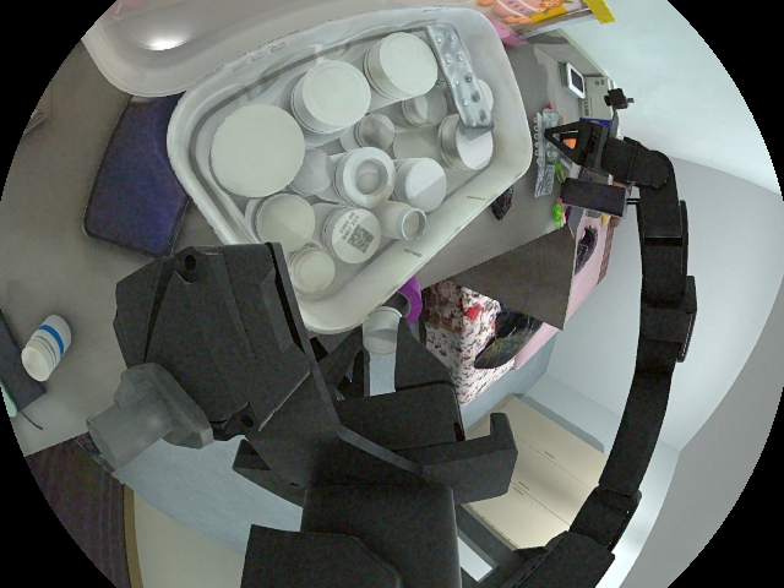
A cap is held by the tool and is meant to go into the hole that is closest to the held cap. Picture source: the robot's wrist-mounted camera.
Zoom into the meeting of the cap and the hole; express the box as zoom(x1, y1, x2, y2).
zoom(310, 270, 440, 400)
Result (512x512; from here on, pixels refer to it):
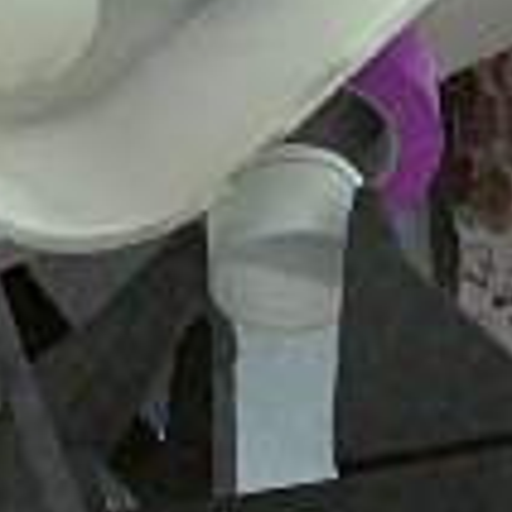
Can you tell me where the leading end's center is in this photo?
[287, 202]
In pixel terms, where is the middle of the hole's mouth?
[314, 147]
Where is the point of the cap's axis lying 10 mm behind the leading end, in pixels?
[290, 248]
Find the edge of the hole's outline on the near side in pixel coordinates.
[316, 84]
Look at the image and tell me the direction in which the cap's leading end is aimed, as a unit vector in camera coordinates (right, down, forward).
[-0.07, -0.65, 0.76]
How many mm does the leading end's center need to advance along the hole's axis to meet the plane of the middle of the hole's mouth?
16.0 mm
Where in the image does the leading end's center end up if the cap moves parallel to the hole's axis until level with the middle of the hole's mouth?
[289, 143]
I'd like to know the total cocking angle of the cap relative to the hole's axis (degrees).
7
